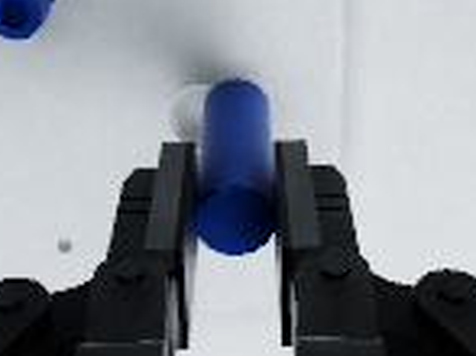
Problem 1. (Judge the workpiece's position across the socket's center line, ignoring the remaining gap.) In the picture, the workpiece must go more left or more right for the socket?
More left
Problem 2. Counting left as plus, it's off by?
-7.4 mm
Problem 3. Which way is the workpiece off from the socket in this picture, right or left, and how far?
Right, 7.4 mm
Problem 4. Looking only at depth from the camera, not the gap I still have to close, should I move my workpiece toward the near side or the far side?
Toward the far side.
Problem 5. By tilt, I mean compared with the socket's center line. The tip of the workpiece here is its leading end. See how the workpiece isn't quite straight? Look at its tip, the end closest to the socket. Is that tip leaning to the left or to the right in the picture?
Left
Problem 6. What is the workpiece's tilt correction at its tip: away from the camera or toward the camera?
The tip needs 2° away from the camera.
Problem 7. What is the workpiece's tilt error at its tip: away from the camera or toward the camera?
The tip is off by 2° toward the camera.
